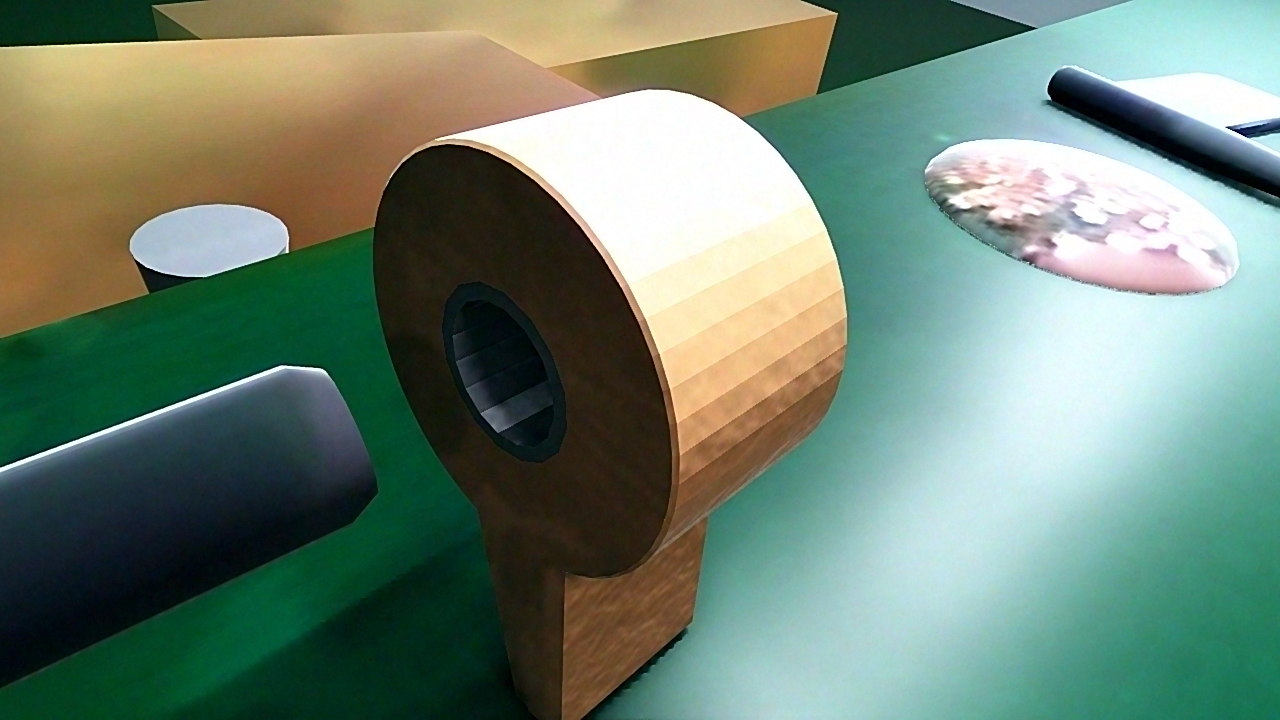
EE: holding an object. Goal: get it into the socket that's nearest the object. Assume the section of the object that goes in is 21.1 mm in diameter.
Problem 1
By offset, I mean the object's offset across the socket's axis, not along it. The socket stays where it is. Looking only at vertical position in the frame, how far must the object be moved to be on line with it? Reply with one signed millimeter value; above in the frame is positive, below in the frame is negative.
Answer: -1.7 mm
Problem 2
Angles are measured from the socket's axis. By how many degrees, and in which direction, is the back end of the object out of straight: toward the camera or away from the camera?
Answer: 11°, away from the camera
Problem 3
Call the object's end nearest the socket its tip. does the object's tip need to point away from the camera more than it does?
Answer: yes
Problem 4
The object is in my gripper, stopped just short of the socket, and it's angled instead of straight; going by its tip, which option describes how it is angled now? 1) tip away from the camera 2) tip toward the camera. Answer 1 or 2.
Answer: 2
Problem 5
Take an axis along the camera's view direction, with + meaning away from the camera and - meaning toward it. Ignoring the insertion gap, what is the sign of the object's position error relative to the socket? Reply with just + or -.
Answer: +
